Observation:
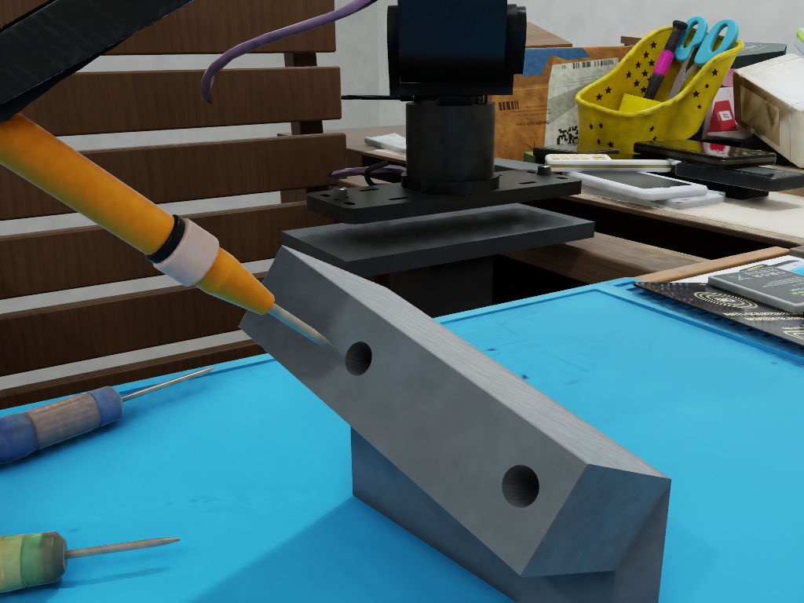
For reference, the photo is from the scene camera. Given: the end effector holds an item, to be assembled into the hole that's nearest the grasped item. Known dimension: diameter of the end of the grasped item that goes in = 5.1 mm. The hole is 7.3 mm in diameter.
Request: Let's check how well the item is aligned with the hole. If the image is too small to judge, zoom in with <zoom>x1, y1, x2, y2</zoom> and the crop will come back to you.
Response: <zoom>210, 230, 390, 410</zoom>
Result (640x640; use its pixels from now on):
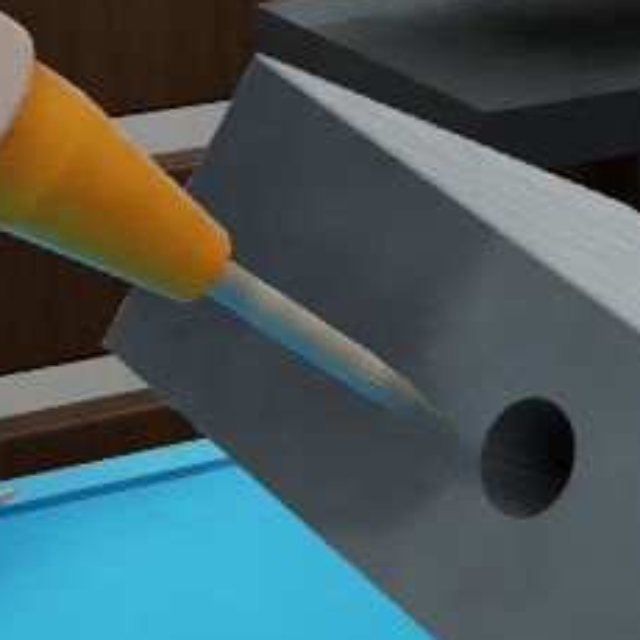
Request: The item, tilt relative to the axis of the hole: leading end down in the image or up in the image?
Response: down
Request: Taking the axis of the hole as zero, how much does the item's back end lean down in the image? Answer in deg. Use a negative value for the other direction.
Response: -14
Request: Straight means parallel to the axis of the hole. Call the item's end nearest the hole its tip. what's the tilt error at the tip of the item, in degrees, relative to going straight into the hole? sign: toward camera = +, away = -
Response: +12°
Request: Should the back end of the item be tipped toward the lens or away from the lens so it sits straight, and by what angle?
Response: Toward the lens, 12°
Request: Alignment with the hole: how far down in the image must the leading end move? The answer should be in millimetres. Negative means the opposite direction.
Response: 0.7
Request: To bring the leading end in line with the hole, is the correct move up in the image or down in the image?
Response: down
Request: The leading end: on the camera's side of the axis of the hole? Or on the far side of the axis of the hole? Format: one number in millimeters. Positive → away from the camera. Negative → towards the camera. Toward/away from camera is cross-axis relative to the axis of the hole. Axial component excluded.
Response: 1.6
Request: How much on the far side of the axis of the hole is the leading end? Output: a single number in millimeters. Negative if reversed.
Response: 1.6
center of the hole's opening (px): (527, 457)
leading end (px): (436, 419)
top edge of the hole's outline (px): (544, 398)
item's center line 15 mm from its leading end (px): (245, 294)
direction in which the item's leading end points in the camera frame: [0.65, 0.49, 0.58]
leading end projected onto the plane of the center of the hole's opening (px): (511, 440)
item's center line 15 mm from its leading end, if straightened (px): (254, 366)
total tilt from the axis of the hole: 19°
